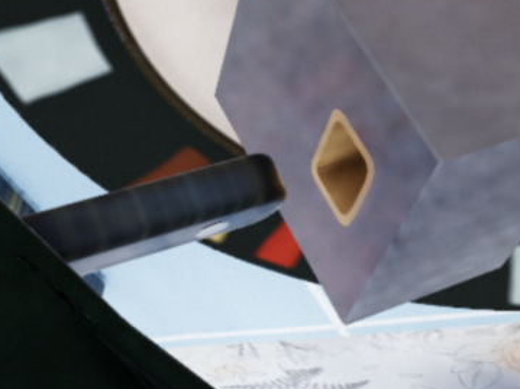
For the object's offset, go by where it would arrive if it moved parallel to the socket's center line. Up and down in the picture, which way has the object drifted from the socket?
Up
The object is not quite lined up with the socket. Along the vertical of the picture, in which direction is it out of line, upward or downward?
Upward
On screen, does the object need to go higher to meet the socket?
No
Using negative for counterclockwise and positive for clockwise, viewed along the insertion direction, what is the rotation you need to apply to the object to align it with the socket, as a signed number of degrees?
-12.5°
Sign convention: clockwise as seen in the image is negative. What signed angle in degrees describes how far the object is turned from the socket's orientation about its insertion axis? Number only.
-12.5
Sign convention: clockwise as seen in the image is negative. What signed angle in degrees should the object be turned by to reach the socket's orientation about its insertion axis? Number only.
12.5
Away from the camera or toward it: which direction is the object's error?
Away from the camera.
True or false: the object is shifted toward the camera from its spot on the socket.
False
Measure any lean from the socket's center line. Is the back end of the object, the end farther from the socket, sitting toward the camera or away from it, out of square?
Toward the camera
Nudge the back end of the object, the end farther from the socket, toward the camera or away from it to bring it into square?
Away from it
